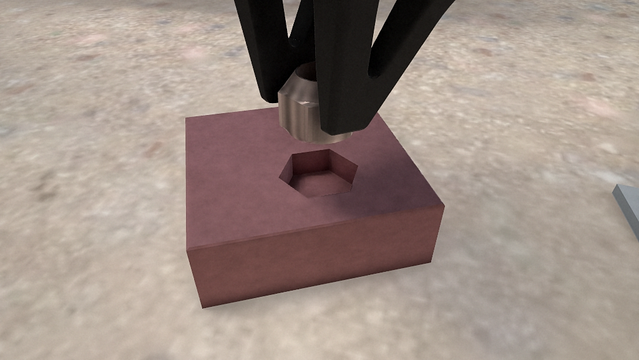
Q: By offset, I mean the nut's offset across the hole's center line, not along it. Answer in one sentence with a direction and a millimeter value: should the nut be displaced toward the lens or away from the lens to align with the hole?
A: It should be displaced 10.9 mm away from the lens.
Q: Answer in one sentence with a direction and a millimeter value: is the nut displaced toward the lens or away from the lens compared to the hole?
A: It is displaced 10.9 mm toward the lens.
